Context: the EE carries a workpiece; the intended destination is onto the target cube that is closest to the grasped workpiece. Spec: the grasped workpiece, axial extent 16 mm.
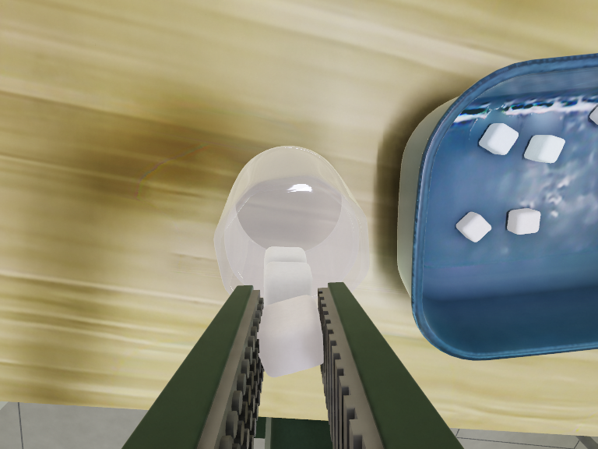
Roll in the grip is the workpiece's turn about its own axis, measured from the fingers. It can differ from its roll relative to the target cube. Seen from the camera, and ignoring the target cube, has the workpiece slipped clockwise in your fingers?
No
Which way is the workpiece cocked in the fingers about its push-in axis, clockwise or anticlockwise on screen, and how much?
anticlockwise, 15°
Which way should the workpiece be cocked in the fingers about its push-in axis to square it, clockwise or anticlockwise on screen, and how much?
clockwise, 15°
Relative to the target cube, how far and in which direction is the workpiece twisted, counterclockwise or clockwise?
It's twisted 20° counterclockwise.
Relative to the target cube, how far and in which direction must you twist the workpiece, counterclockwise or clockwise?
Twist it 20° clockwise.
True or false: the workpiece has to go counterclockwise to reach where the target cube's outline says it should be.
False.
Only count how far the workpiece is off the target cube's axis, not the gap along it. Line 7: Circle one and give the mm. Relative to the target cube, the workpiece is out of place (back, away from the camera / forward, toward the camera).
Forward, toward the camera, 2 mm
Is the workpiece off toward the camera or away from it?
toward
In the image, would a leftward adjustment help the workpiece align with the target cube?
Yes
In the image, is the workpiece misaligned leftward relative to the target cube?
No
